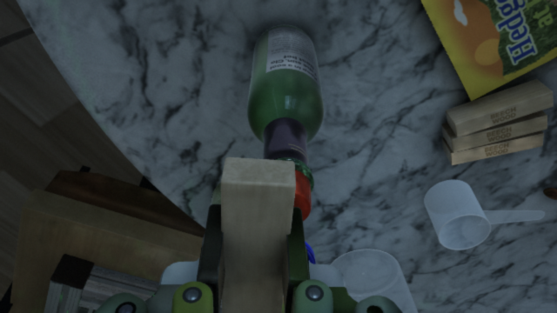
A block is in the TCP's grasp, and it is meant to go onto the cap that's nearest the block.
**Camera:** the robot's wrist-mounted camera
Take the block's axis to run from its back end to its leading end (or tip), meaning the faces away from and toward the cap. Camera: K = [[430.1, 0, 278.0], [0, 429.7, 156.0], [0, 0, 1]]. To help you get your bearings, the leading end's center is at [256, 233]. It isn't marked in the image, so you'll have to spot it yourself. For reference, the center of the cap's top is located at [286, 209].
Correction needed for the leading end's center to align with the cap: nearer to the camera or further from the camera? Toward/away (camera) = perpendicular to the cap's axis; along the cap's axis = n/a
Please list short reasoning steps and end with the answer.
Leading end at [256, 233], cap at [286, 209]
Gap along the axis ≈ 22.2 mm
Pushed straight on, it lands at [258, 196]
Its miss has a component of 12.6 px nearer to the camera
Scale that way ≈ 1.61 px/mm
Offset = 12.6 / 1.61 = 7.8 mm
So: Further
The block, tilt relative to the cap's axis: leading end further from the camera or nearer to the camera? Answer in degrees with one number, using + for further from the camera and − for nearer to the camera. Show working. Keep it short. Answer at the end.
Leading end at [256, 233]
10 mm back along its center line: [255, 251]
If it were straight, that would be at [255, 251]
The difference has a component of 0.8 px nearer to the camera
At about 1.71 px/mm, that's 0.8 / 1.71 = 0.5 mm
Its back end leans asin(0.5 / 10) = 3° that way, so its leading end points further from the camera
So: 3
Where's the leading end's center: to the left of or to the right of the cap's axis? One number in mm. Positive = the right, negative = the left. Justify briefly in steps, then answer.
Leading end at [256, 233], cap at [286, 209]
Gap along the axis ≈ 22.2 mm
Pushed straight on, it lands at [258, 196]
Its miss has a component of 28.6 px to the left
Scale that way ≈ 2.19 px/mm
Offset = 28.6 / 2.19 = 13.1 mm
So: -13.1
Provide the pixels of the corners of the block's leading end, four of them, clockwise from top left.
[225, 155], [294, 159], [280, 293], [225, 291]
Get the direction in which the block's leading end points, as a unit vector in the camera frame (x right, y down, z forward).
[-0.02, -0.56, 0.83]
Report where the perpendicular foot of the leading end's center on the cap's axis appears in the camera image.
[287, 246]
